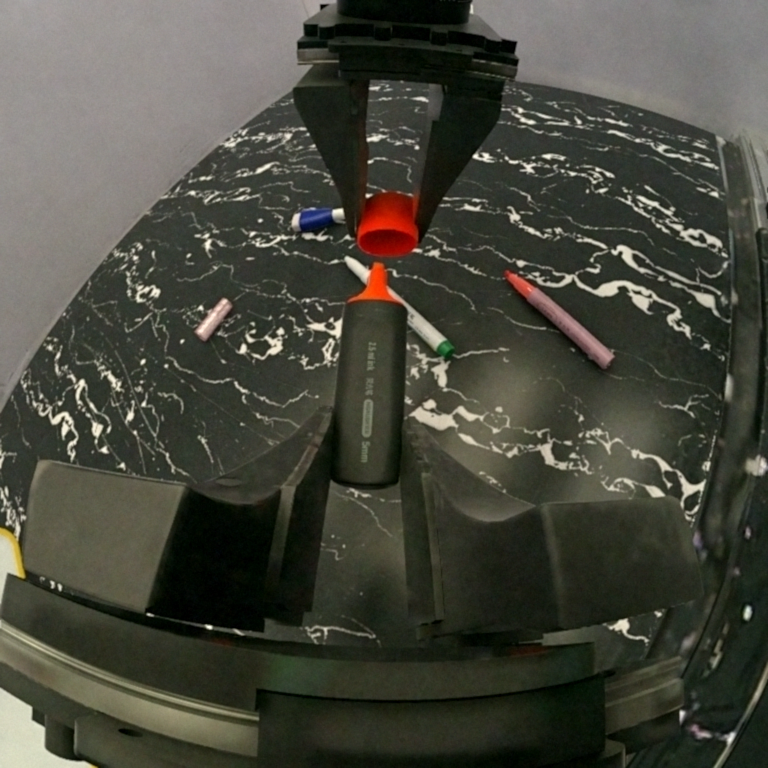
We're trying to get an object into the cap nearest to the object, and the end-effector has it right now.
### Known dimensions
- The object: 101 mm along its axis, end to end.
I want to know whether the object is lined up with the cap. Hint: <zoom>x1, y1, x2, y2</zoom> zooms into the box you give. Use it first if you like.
<zoom>310, 200, 430, 320</zoom>
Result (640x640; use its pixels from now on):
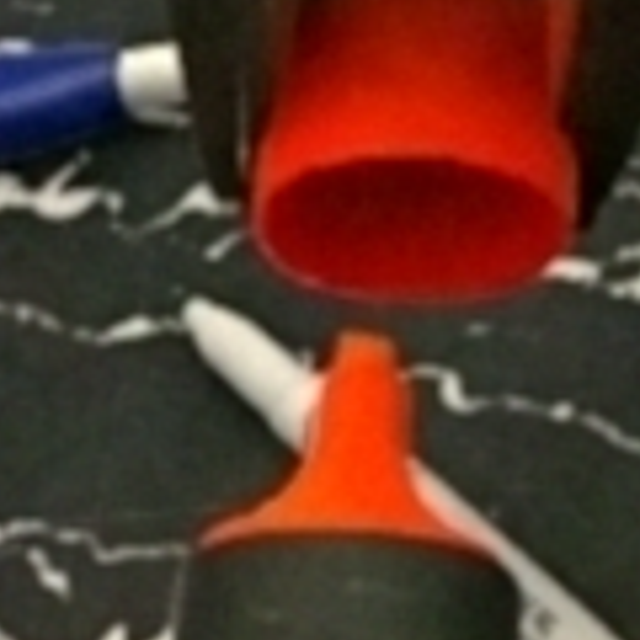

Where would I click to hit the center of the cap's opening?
(413, 228)

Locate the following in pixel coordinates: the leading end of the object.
(367, 334)

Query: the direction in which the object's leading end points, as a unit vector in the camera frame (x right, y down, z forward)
[0.05, -0.91, 0.42]

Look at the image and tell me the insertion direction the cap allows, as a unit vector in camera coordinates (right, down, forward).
[0.05, -0.87, 0.49]

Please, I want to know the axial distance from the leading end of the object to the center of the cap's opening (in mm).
3 mm

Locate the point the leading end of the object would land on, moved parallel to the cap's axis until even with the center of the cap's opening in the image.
(369, 312)

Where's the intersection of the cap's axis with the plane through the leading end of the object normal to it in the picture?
(411, 251)

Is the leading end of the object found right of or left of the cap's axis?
Left

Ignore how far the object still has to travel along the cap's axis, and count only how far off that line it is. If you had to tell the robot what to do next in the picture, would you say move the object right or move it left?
I'd say move it right.

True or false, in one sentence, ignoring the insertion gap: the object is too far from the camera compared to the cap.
True, it is too far from the camera.

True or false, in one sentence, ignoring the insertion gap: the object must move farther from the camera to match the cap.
False, it must not move farther from the camera.

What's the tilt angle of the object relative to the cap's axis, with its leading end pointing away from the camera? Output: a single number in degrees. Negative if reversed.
-5

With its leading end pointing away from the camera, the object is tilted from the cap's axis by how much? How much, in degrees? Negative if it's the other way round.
-5
